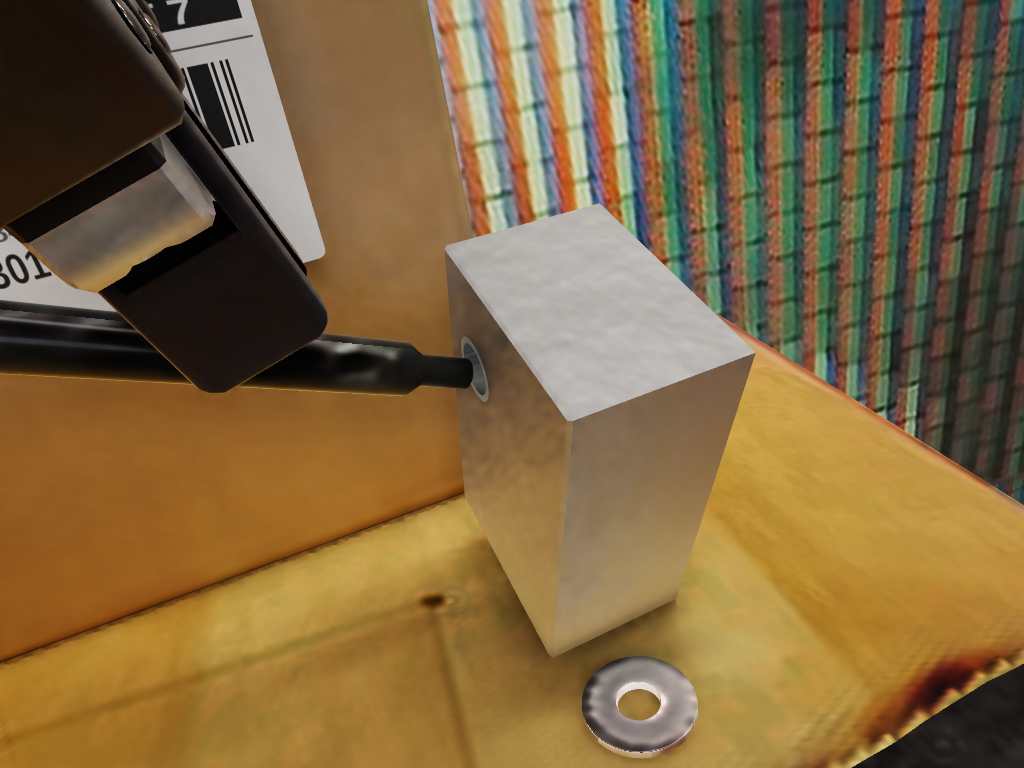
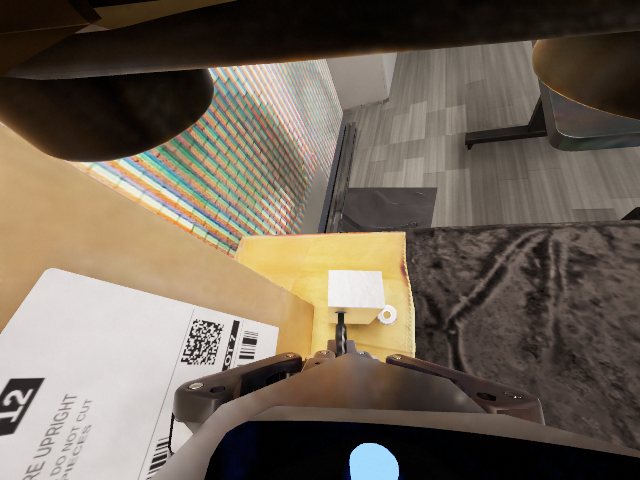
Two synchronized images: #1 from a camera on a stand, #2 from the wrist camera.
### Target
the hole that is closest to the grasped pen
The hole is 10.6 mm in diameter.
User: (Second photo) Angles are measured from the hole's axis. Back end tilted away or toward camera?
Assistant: toward
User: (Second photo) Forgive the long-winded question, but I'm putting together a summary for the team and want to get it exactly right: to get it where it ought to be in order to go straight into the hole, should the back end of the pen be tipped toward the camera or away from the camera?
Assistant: Away
